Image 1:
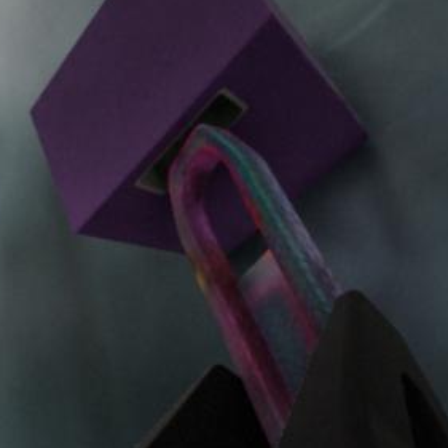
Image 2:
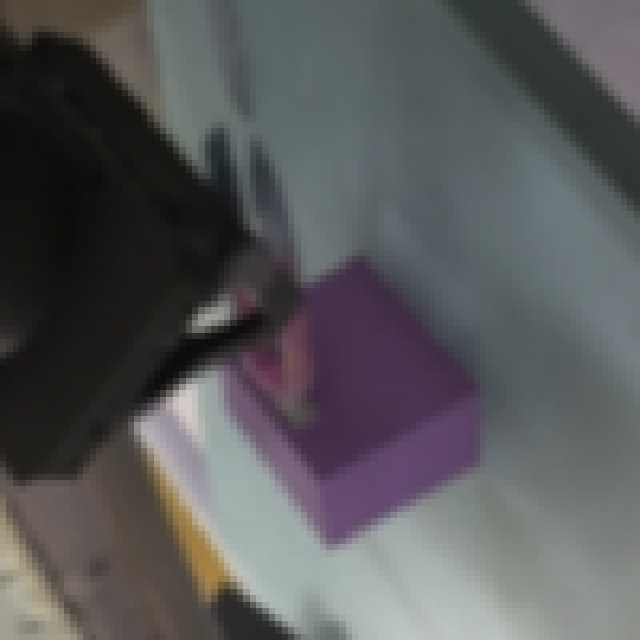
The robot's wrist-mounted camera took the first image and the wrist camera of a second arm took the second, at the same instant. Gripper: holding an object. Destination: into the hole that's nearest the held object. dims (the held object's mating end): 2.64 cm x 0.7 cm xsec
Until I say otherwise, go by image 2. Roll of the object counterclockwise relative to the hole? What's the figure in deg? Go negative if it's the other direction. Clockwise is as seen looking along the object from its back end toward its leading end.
14

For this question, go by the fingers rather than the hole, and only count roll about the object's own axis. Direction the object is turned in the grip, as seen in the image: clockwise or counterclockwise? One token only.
counterclockwise
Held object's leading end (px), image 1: x=193, y=151
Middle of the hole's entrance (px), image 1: x=189, y=147
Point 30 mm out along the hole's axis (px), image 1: x=245, y=256
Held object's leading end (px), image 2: x=279, y=386
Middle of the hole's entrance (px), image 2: x=279, y=390
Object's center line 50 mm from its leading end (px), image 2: x=259, y=281
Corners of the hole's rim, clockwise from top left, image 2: x=244, y=367, x=267, y=354, x=314, y=413, x=290, y=427
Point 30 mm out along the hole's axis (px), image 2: x=268, y=330
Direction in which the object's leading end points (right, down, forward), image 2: [0.25, 0.46, 0.85]
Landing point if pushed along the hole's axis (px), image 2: x=280, y=389
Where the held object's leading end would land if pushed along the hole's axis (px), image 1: x=191, y=147
